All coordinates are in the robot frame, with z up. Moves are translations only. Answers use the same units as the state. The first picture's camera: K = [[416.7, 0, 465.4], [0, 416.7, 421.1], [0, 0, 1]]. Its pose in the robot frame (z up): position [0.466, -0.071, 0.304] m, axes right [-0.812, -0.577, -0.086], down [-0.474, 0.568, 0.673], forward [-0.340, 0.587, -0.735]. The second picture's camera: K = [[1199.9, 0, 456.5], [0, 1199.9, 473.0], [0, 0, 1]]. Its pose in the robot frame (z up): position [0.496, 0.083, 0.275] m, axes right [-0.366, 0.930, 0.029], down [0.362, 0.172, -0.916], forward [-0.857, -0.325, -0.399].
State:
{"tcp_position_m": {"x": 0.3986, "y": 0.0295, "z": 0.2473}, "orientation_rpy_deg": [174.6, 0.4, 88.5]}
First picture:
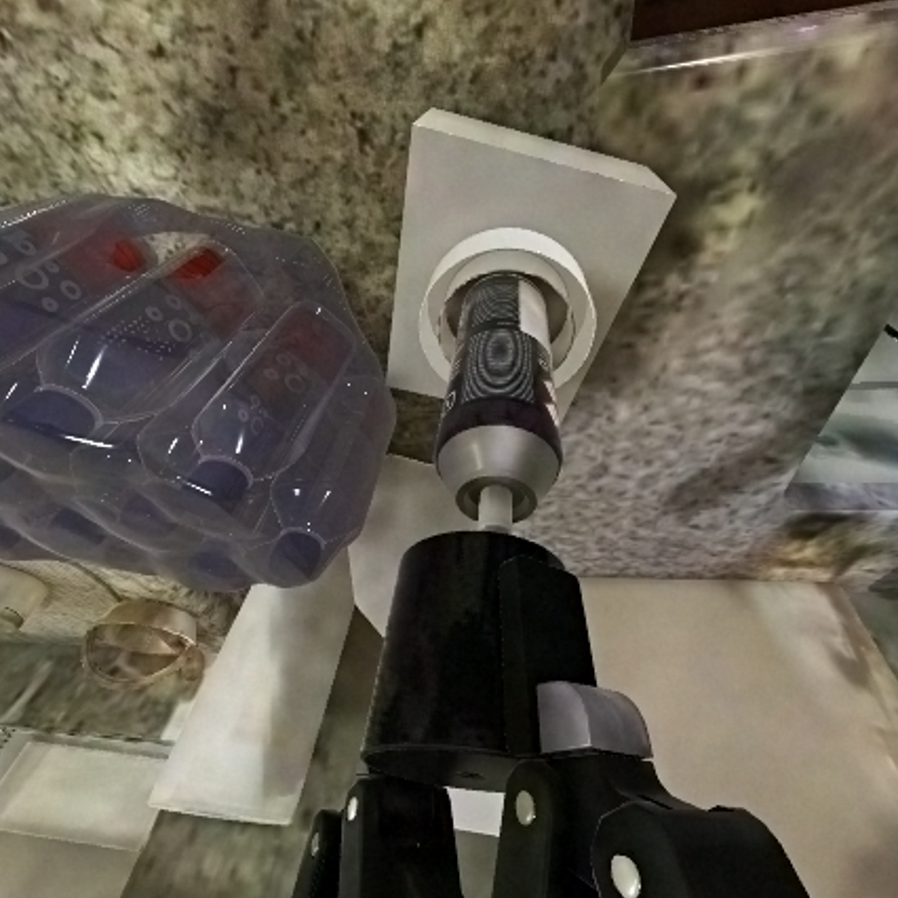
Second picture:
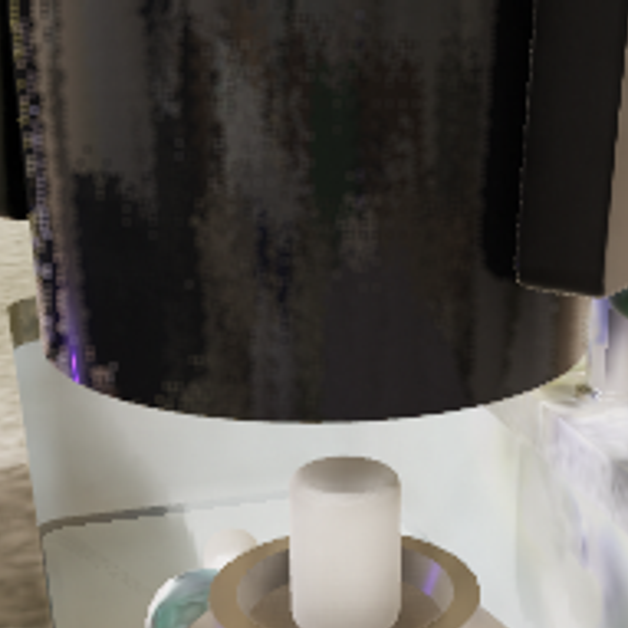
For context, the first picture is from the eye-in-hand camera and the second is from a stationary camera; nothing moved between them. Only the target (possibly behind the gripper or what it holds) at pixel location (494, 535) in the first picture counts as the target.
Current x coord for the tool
0.3986

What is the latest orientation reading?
[174.6, 0.4, 88.5]
